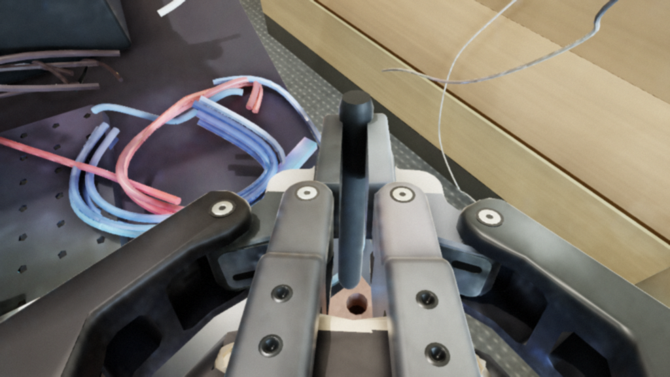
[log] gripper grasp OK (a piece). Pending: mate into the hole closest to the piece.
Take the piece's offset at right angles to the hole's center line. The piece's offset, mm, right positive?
-4.1 mm

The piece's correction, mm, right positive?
4.1 mm

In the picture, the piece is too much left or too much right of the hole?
Too much left

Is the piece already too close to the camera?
No

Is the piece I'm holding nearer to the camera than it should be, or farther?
It's farther than it should be.

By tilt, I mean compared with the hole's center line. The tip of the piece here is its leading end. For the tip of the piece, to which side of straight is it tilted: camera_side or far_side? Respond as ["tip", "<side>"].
["tip", "camera_side"]
